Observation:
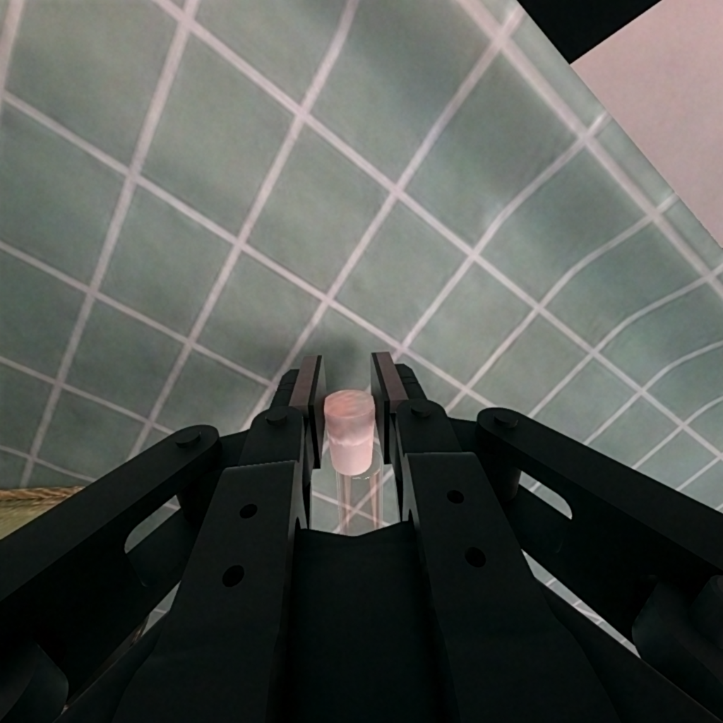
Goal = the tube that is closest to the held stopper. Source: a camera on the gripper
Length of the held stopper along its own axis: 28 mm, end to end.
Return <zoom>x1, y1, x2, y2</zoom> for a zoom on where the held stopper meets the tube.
<zoom>280, 400, 410, 530</zoom>
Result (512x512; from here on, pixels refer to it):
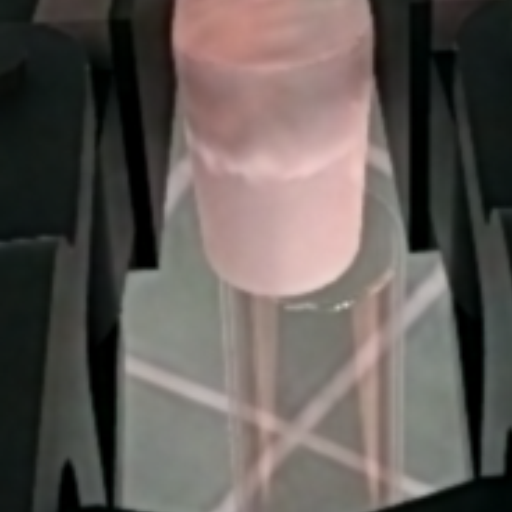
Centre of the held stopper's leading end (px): (282,242)
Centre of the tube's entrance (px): (311,237)
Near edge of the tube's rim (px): (314,302)
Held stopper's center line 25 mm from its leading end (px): (273,34)
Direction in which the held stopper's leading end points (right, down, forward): [0.02, 0.91, 0.41]
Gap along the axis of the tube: 2.3 mm
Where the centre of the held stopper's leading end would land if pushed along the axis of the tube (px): (282,260)
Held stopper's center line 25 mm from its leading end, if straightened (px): (273,34)
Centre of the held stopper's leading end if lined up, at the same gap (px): (310,220)

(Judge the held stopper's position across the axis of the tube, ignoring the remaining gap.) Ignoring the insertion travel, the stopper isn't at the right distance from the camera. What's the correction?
Move it farther from the camera.

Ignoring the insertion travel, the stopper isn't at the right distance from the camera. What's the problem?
It's too close to the camera.

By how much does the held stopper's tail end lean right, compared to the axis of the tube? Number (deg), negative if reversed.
0
